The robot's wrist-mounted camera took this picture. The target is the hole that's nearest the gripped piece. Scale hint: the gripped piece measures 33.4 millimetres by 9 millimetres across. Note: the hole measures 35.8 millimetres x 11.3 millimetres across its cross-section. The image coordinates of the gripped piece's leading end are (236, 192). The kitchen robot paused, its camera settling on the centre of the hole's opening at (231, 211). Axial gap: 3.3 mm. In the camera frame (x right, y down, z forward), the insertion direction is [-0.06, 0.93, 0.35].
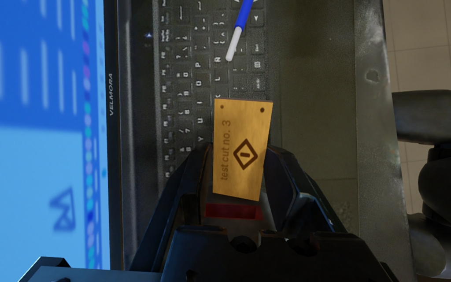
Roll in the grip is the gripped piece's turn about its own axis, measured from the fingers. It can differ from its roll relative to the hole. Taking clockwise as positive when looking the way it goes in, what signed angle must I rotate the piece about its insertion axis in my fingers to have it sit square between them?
-11°
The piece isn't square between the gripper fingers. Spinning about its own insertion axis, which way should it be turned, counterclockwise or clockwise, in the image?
counterclockwise
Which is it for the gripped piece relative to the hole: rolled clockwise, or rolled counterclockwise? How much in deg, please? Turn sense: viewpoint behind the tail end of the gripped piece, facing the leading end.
clockwise, 11°
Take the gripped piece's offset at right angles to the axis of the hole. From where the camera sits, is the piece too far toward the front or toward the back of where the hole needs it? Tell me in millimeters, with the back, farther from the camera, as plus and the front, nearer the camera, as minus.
+14.9 mm
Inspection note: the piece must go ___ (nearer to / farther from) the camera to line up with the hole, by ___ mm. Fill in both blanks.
Nearer to, 14.9 mm
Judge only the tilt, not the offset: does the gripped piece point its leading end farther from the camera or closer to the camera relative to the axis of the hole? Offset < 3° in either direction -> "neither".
neither
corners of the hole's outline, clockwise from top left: (205, 203), (256, 206), (259, 219), (203, 216)
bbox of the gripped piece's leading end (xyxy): [212, 185, 258, 201]
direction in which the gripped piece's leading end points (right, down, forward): [-0.04, 0.93, 0.37]
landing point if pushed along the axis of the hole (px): (235, 196)
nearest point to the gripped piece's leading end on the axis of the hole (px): (231, 207)
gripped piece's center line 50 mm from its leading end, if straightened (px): (242, 128)
